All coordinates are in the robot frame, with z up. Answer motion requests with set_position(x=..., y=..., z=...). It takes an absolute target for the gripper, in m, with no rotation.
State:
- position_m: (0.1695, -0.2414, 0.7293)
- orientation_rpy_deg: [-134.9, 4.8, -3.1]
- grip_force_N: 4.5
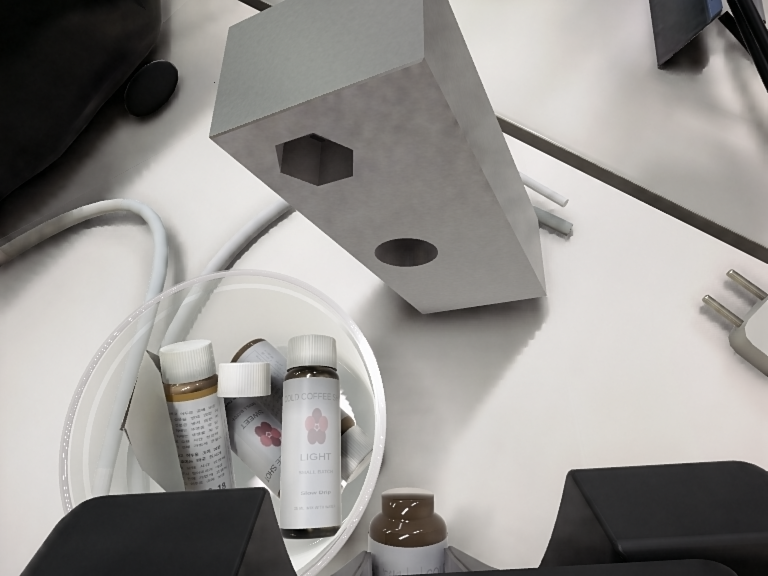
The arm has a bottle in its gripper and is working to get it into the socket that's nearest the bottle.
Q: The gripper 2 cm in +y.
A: set_position(x=0.1695, y=-0.2214, z=0.7293)
